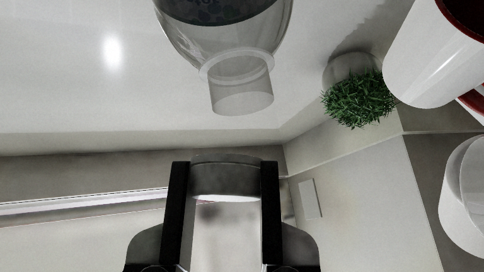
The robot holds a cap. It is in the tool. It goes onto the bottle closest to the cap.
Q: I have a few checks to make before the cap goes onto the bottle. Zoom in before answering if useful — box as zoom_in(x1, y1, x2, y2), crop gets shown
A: zoom_in(50, 10, 300, 260)
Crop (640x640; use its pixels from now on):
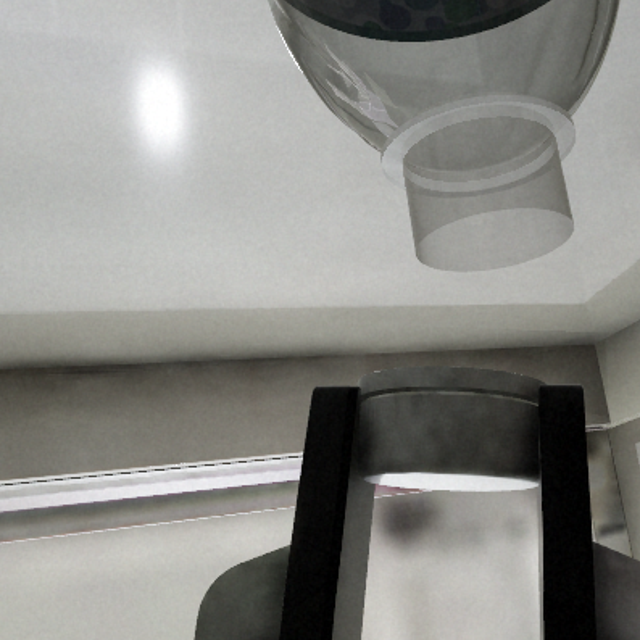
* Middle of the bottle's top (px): [479, 157]
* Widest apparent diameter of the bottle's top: 197 px
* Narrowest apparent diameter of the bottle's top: 90 px
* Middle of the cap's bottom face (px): [454, 387]
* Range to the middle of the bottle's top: 14.2 cm
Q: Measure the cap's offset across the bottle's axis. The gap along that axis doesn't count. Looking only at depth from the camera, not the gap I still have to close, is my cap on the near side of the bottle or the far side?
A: It's on the far side.
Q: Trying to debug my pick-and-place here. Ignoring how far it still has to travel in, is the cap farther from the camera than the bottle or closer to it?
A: Farther
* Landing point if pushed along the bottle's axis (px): [422, 181]
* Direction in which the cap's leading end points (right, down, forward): [0.03, -0.96, 0.27]
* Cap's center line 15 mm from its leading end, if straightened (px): [469, 482]
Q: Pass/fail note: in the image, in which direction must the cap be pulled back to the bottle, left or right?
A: Right
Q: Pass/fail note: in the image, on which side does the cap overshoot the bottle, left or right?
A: Left
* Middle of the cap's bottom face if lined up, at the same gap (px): [517, 369]
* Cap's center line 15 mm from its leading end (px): [450, 483]
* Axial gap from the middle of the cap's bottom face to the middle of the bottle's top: 36 mm
